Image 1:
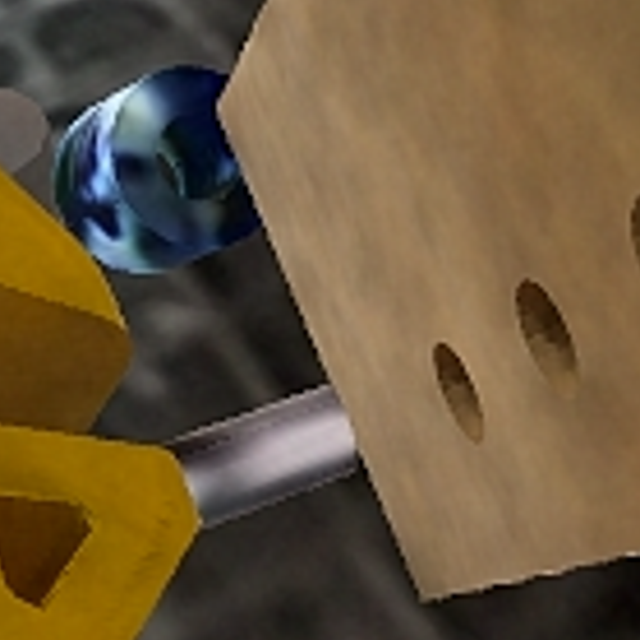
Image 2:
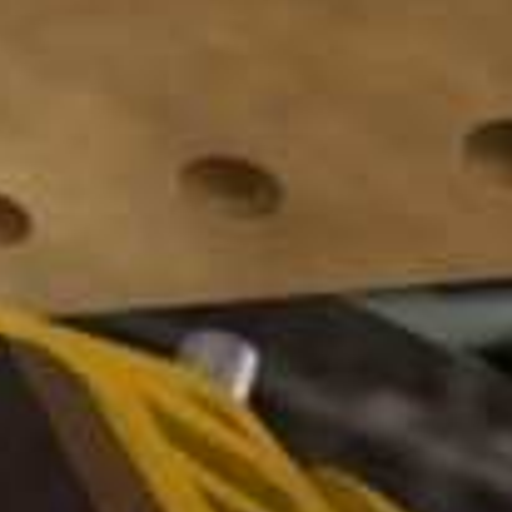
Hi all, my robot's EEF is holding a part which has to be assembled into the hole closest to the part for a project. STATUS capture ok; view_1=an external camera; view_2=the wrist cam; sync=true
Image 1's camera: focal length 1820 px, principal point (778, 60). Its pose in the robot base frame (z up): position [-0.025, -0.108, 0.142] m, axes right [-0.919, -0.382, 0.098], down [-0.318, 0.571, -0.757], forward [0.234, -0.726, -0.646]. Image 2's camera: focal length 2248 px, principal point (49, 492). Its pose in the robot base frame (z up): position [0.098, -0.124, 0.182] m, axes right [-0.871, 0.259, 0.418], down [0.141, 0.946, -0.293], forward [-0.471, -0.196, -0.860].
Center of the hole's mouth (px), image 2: (230, 188)
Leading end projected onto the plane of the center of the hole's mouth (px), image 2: (261, 184)
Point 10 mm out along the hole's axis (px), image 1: (396, 406)
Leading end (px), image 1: (340, 428)
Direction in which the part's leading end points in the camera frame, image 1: [0.85, -0.25, 0.47]
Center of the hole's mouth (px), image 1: (547, 338)
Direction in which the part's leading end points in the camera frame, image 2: [0.29, -0.84, 0.46]
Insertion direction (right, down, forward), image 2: [0.24, -0.88, 0.42]
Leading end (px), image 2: (219, 352)
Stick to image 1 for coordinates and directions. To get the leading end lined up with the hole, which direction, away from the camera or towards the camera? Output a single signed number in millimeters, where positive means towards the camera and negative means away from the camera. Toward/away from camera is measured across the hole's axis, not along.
-3
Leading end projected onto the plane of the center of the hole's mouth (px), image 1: (559, 331)
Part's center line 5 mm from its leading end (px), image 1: (252, 460)
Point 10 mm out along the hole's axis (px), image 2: (200, 306)
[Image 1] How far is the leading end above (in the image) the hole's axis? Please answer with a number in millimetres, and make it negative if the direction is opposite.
0
